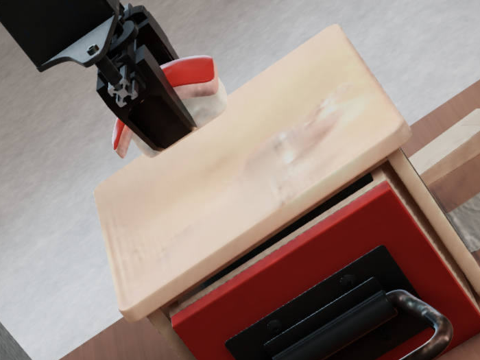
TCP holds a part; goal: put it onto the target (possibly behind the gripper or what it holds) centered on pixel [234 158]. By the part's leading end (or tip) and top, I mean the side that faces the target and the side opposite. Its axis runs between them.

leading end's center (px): (188, 126)
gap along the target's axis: 27 mm
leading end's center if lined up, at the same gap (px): (204, 116)
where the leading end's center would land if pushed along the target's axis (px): (218, 167)

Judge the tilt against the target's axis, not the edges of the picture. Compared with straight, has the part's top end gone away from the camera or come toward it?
Away

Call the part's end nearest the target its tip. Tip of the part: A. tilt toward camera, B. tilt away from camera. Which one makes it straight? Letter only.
B

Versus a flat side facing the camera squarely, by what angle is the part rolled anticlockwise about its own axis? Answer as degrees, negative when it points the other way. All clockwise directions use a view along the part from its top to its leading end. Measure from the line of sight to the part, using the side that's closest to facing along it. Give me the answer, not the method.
-13.2

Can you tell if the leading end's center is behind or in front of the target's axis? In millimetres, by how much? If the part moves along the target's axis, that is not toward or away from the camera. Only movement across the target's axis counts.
behind, 2 mm

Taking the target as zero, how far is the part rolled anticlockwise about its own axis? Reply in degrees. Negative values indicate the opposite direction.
-7.3

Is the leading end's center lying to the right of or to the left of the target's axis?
left

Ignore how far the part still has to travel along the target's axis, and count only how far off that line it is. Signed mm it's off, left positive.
9 mm
